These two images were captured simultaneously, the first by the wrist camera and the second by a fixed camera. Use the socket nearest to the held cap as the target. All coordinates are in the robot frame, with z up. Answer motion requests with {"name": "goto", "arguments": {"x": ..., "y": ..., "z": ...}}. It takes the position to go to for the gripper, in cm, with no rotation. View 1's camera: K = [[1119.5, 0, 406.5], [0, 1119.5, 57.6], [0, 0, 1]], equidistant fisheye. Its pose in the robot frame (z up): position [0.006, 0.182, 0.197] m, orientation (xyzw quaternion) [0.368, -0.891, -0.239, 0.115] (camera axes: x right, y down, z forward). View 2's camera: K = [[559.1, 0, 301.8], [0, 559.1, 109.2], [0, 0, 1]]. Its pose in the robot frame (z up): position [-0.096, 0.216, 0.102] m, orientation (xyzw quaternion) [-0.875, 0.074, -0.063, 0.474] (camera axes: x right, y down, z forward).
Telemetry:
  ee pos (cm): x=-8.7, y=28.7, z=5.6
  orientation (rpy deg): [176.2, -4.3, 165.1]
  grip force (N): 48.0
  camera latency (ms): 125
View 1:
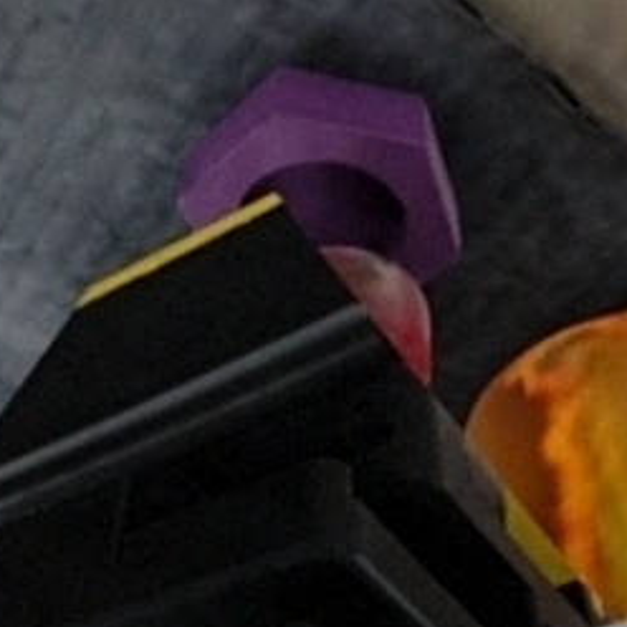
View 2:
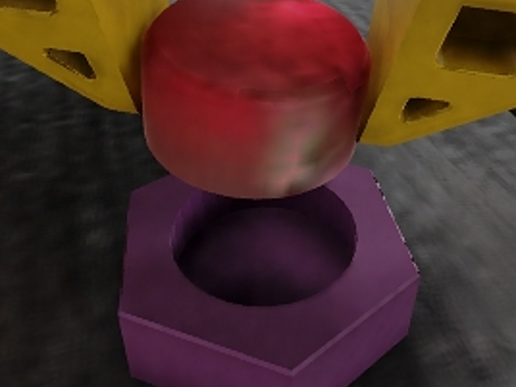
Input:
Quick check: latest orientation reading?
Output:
[176.2, -4.3, 165.1]
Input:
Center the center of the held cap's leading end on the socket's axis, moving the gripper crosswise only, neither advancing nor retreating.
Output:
{"name": "goto", "arguments": {"x": -8.5, "y": 29.0, "z": 5.6}}
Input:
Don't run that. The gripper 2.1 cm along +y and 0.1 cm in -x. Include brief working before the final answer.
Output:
Now at x=-8.7, y=28.7, z=5.6
Move by x=-0.1, y=2.1, z=0.0
x: -8.7 - 0.1 = -8.8
y: 28.7 + 2.1 = 30.8
z: 5.6 + 0.0 = 5.6
Final answer: {"name": "goto", "arguments": {"x": -8.8, "y": 30.8, "z": 5.6}}
